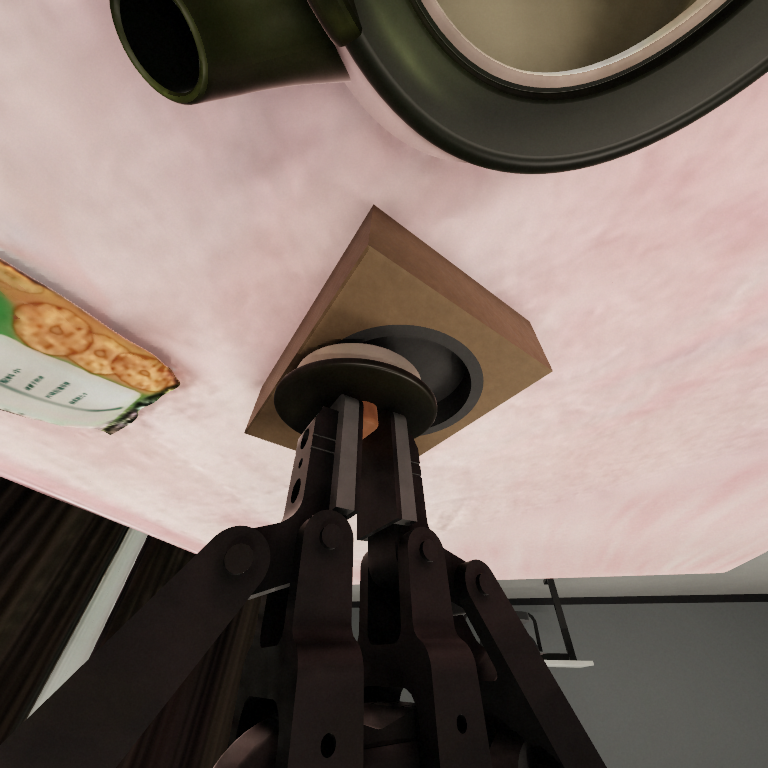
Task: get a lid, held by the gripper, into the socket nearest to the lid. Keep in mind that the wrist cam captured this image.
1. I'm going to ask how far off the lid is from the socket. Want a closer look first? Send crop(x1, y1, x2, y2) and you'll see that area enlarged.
crop(130, 160, 560, 590)
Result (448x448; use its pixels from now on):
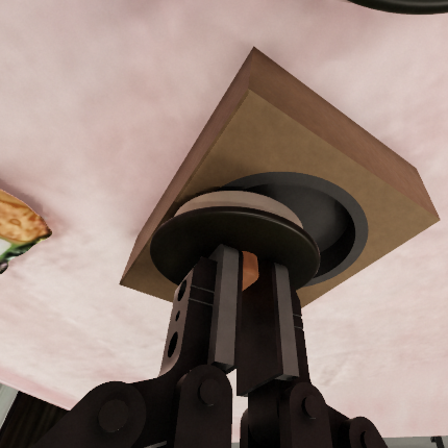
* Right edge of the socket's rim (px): [353, 245]
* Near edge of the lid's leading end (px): [236, 189]

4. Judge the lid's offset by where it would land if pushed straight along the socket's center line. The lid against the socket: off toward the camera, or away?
toward the camera

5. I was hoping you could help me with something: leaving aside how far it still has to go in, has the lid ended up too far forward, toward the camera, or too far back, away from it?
forward
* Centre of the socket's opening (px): [279, 241]
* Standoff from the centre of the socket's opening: 4 mm
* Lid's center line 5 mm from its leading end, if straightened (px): [237, 244]

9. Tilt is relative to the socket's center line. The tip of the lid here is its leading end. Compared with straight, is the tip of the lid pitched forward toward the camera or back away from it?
The tip is pitched forward toward the camera.
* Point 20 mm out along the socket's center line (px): [279, 283]
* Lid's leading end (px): [238, 234]
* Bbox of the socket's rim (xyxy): [204, 183, 355, 283]

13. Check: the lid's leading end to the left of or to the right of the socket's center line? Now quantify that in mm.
Left, 16 mm

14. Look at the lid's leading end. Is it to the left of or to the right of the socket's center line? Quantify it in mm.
Left, 16 mm
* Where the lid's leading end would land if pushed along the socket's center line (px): [239, 227]
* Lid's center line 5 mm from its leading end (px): [237, 245]
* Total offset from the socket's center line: 18 mm
